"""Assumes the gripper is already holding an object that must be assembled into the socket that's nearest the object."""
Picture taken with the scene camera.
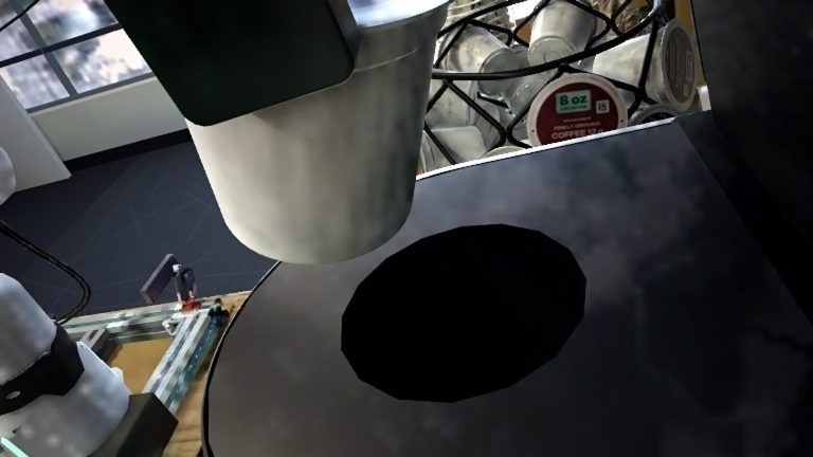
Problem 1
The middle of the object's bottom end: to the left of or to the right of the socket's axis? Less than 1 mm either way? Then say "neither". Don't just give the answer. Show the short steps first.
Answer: Bottom at [319, 204], socket at [456, 299]
Gap along the axis ≈ 33.5 mm
Pushed straight in, it lands at [373, 325]
Its miss has a component of 86.7 px to the left
Scale that way ≈ 4.44 px/mm
Offset = 86.7 / 4.44 = 19.5 mm
=> Left
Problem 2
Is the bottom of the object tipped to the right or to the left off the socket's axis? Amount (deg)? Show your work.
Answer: Bottom at [319, 204]
20 mm back along its center line: [310, 114]
If it were straight, that would be at [277, 110]
The difference has a component of 30.6 px to the right
At about 5.79 px/mm, that's 30.6 / 5.79 = 5.3 mm
Its rear end leans asin(5.3 / 20) = 15° that way, so its bottom points to the left
=> 15° left
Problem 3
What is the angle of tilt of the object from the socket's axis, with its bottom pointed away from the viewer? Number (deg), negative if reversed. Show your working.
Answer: If it were straight, the object would be seen about 63° from end-on
It's seen about 50° from end-on
Its rear end leans 63 - 50 = 13° toward the viewer, so its bottom points away from the viewer
=> 13
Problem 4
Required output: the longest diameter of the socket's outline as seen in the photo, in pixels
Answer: 253
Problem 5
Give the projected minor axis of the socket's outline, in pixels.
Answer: 168
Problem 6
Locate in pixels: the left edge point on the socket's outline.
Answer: [339, 345]
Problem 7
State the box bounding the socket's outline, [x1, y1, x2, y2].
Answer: [341, 225, 585, 402]
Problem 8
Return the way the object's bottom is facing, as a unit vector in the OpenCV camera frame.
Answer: [-0.03, 0.74, 0.67]
